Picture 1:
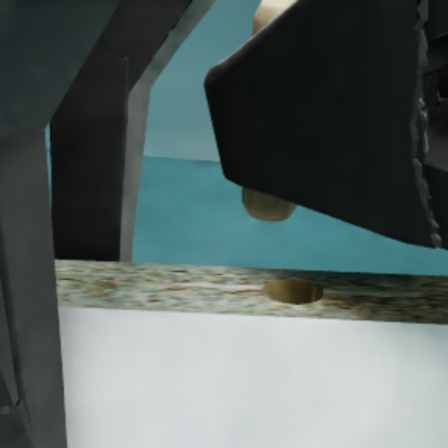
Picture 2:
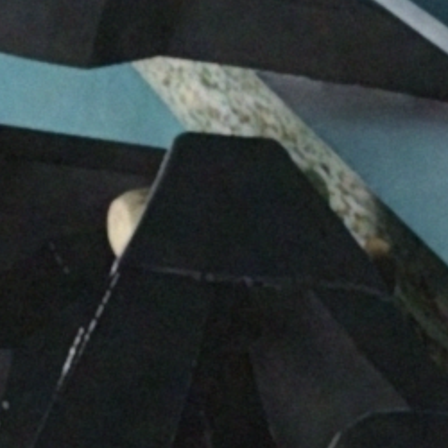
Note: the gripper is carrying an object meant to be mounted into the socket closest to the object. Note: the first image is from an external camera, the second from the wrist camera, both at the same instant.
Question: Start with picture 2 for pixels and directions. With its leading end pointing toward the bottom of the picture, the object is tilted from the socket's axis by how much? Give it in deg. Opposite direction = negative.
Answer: -9.8
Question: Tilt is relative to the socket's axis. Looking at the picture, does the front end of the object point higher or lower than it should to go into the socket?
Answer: higher
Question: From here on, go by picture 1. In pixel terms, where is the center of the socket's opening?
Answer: (292, 291)
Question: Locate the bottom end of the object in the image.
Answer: (268, 212)
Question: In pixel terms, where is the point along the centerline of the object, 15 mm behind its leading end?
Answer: (280, 96)
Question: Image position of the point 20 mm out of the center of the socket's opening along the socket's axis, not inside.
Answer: (301, 131)
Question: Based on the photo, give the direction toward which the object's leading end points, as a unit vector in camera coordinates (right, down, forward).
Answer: [-0.08, 0.75, 0.66]
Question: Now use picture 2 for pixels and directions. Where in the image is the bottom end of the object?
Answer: (317, 197)
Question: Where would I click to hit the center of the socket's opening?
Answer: (376, 272)
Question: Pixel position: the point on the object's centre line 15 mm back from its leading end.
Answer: (200, 215)
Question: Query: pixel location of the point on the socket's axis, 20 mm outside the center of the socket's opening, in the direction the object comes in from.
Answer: (223, 270)
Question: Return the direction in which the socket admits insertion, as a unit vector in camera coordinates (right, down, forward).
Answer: [0.86, 0.15, 0.49]
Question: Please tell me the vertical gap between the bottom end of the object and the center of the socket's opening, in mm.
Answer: 8.2 mm
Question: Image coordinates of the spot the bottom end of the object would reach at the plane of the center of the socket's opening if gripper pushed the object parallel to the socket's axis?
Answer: (377, 199)
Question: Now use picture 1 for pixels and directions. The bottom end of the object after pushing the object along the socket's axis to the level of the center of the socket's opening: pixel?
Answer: (266, 269)
